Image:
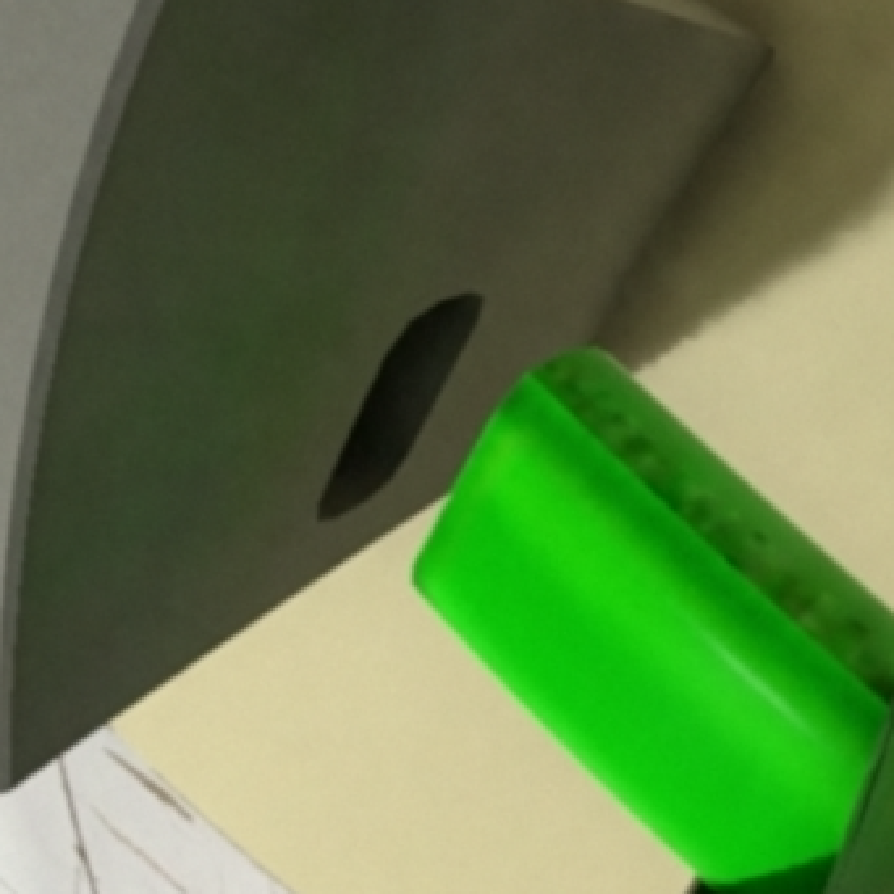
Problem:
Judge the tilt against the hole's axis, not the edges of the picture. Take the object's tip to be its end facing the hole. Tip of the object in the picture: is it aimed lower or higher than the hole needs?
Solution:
higher

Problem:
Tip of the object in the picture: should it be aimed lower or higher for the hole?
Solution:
lower

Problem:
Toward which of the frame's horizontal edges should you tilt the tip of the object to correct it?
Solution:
Toward the bottom edge

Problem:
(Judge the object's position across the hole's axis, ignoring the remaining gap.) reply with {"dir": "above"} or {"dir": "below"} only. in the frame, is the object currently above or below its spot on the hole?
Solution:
{"dir": "above"}

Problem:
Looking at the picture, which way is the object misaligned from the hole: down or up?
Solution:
Up

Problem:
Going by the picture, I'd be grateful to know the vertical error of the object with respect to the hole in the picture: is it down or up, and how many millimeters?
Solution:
Up, 2 mm

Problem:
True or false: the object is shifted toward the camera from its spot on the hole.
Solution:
True

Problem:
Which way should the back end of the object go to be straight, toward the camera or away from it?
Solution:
Away from the camera, by 8°.
